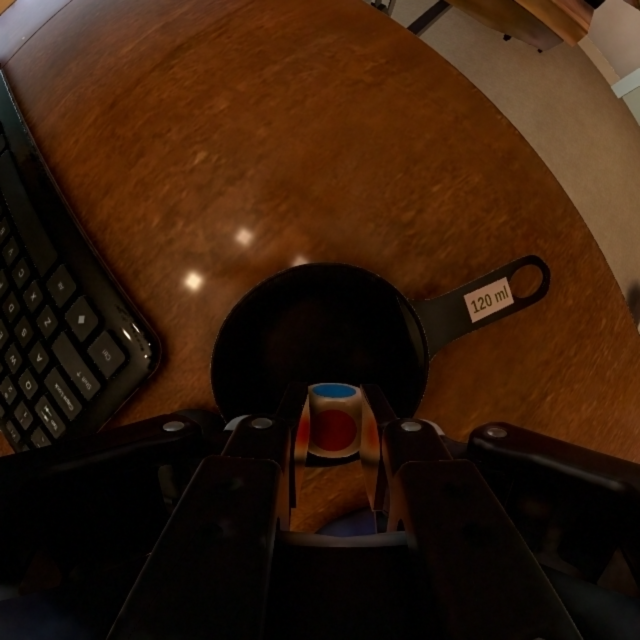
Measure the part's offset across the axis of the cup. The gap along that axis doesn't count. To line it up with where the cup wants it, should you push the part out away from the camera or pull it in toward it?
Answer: Pull in
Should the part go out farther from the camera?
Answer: No
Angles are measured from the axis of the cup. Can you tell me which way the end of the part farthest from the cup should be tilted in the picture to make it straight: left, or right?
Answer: Right
